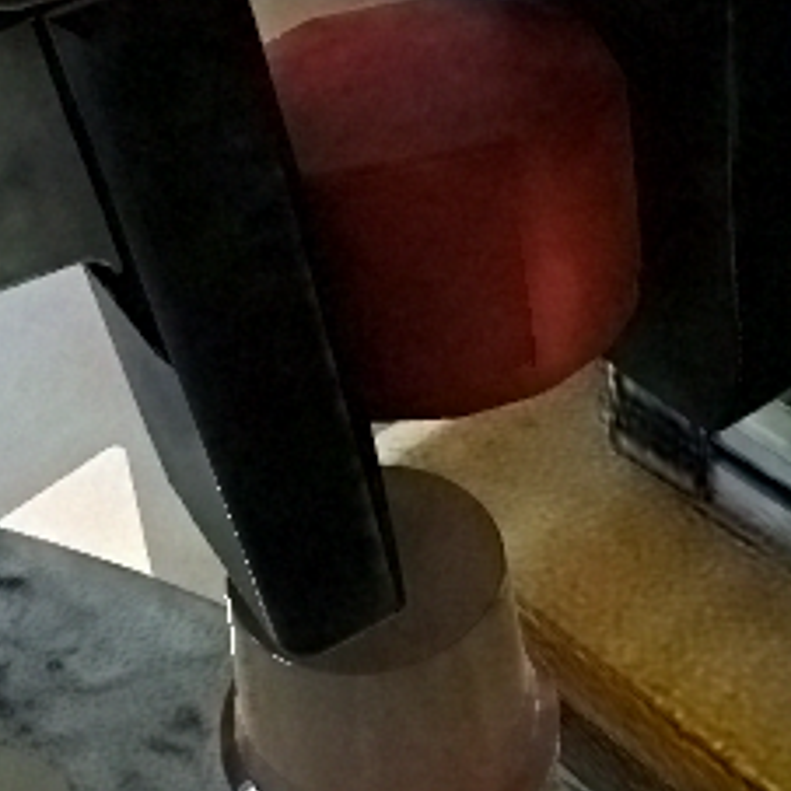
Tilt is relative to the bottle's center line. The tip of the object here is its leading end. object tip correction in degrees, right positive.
-5
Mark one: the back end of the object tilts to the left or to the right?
left
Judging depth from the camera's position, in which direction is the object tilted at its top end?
Away from the camera's position
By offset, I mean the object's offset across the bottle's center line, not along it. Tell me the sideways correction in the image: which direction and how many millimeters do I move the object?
Left, 6.3 mm
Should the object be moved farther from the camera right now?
No
